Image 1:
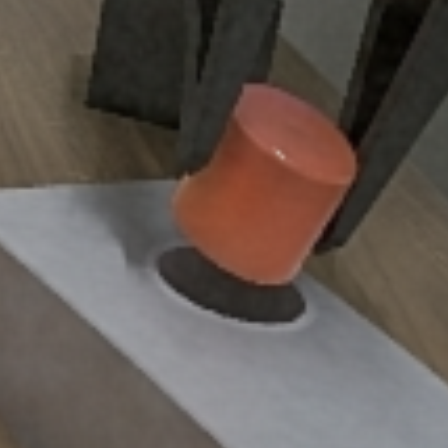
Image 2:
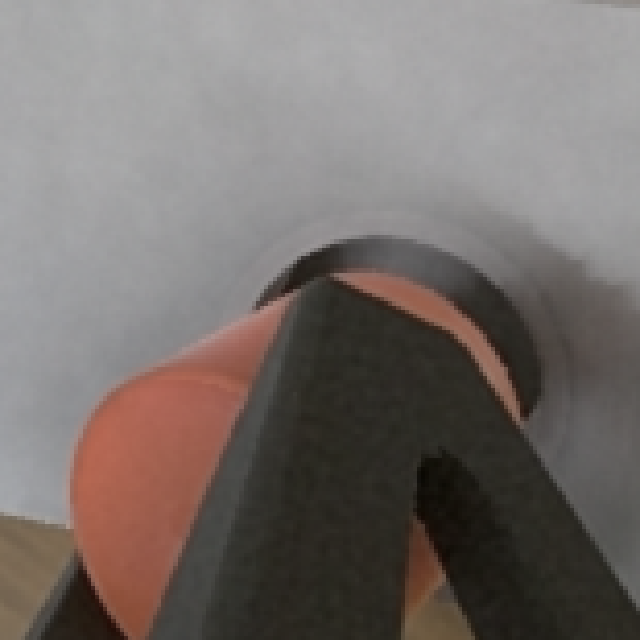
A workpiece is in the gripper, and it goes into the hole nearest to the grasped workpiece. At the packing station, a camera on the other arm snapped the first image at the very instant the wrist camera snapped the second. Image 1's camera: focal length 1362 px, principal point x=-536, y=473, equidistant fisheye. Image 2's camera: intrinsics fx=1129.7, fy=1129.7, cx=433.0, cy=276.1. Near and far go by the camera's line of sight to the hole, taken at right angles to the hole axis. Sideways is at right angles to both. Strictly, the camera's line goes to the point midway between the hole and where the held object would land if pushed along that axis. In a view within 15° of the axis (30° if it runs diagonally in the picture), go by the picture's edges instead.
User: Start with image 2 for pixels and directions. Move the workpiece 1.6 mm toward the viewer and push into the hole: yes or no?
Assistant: No. That move goes the wrong way. Tilt the workpiece's tail end 15 deg to the right and 9 deg toward the viewer, pivoting on its leading end. Move the workpiece 1.6 mm away from the viewer. Then slide it straight in.
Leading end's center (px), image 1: x=235, y=233
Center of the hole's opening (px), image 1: x=231, y=283
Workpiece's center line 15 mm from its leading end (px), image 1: x=271, y=172
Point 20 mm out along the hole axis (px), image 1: x=256, y=187
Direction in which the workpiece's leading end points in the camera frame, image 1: [-0.10, 0.61, 0.78]
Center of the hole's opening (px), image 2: x=386, y=387
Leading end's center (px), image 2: x=381, y=418
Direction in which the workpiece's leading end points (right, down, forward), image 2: [0.44, -0.26, 0.86]
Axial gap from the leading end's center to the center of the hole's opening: 10.0 mm
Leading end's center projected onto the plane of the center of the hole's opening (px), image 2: x=401, y=378
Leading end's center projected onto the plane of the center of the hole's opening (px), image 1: x=222, y=280
